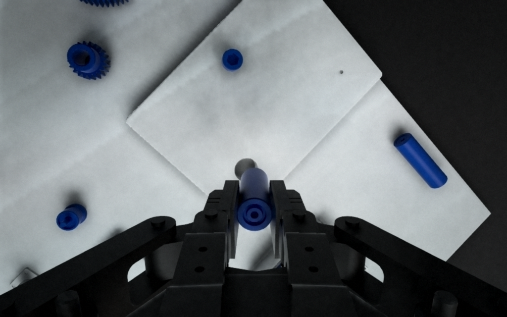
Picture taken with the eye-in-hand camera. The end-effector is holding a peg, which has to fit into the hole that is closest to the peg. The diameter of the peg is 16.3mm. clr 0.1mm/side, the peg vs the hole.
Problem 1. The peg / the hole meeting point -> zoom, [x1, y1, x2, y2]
[210, 140, 310, 240]
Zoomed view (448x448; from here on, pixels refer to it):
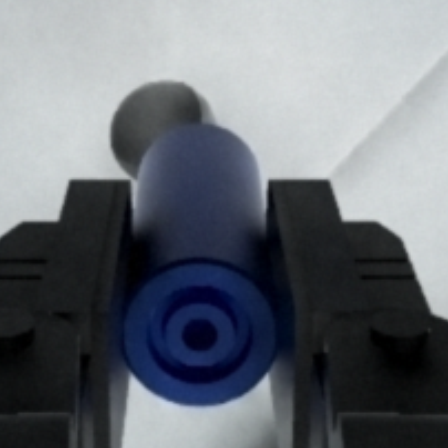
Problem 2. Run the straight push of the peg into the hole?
Not yet. Swing the peg's back end 10.1 degrees right and 6.0 degrees up in the image, pivoting on its leading end. Then guide it straight in.
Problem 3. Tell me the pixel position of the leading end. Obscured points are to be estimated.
(199, 180)
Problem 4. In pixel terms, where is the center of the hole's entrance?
(164, 133)
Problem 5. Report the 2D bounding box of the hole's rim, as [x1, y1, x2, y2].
[110, 80, 216, 186]
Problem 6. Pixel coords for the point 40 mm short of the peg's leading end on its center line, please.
(199, 300)
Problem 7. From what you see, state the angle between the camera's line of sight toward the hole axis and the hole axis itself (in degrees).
13.7 degrees
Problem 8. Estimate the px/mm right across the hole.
6.3
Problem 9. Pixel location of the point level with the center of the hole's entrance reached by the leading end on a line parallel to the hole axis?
(161, 134)
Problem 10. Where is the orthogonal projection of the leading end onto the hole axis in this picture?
(202, 179)
